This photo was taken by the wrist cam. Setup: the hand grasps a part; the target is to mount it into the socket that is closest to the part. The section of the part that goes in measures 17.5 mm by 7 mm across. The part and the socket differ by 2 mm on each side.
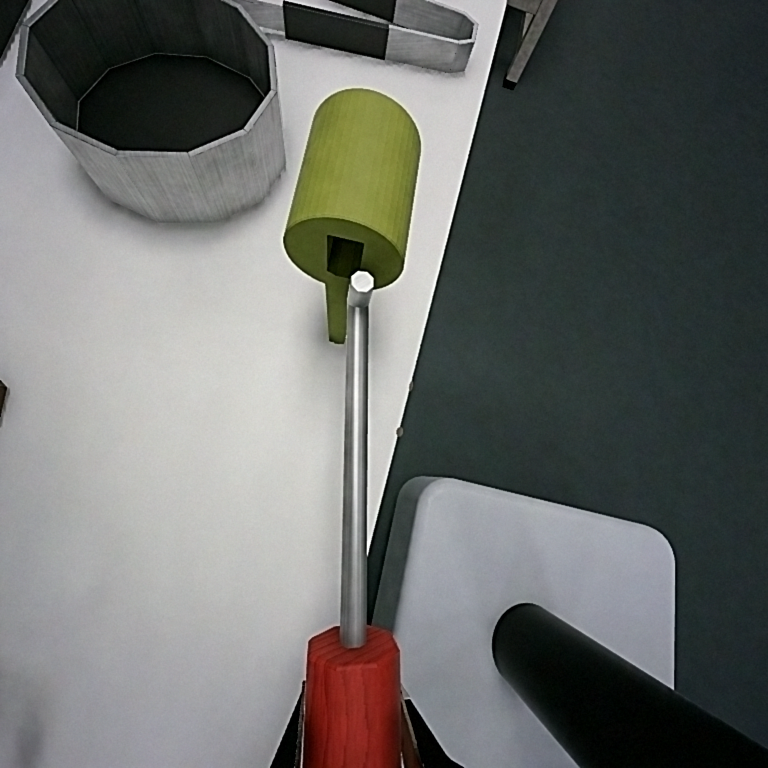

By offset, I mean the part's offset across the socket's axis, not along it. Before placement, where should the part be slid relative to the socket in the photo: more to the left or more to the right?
It should be slid more to the left.

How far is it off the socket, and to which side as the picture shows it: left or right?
6.4 mm to the right

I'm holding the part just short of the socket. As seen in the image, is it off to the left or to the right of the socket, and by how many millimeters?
To the right, 6.4 mm

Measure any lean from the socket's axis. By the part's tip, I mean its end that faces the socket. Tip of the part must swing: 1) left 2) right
2

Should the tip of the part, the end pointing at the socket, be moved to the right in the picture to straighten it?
Yes

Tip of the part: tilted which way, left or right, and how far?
9° to the left

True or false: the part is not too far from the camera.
False

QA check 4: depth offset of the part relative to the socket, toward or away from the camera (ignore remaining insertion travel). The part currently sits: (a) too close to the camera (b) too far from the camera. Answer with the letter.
b

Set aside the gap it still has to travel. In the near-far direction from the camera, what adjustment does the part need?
Move it nearer the camera.
